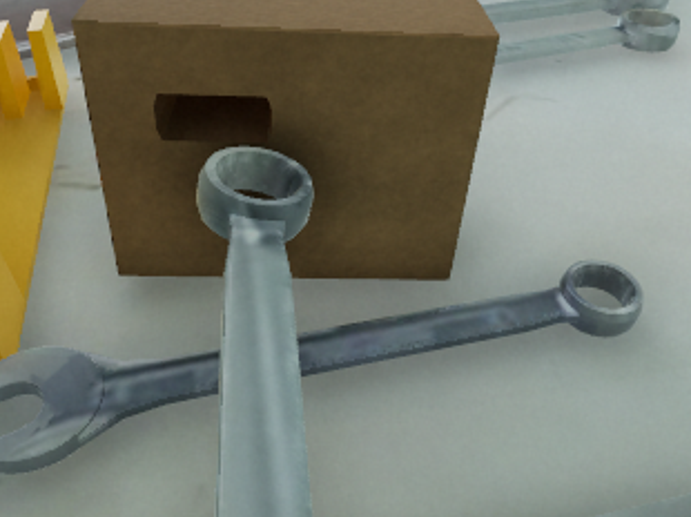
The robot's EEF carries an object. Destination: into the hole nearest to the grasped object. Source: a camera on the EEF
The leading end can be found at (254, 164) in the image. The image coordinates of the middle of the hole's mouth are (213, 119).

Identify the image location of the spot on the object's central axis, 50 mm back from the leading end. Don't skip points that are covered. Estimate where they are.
(259, 406)
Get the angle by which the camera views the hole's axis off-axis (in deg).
29.8 degrees
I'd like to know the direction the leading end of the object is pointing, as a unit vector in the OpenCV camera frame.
[-0.11, -0.57, 0.82]
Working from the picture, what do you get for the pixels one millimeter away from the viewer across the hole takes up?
5.3
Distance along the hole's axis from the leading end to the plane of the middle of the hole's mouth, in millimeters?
3 mm
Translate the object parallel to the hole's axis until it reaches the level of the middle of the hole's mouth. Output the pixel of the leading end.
(255, 155)
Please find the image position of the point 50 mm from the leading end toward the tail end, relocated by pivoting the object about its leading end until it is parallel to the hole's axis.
(227, 415)
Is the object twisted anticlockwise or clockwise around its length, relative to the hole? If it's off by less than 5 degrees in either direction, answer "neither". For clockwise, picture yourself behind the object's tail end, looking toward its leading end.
Clockwise
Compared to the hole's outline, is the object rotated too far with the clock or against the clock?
with
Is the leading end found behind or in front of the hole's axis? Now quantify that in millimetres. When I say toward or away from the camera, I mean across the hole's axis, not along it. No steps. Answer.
Behind, 6 mm
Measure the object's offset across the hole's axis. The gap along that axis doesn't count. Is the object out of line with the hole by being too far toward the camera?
No
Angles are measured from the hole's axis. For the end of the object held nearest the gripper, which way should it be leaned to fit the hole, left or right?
left
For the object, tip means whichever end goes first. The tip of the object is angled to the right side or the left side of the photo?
It is angled to the left side.
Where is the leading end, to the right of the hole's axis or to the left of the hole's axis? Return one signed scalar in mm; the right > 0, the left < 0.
8
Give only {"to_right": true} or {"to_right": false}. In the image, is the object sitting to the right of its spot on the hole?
{"to_right": true}
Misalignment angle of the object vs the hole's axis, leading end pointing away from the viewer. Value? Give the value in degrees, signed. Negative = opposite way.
2.2
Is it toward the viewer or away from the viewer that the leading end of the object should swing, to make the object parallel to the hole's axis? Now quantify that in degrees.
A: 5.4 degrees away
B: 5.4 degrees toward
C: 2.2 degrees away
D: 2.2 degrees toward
D
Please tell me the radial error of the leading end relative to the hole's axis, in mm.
10 mm
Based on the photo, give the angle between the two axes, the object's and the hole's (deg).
4.3 degrees
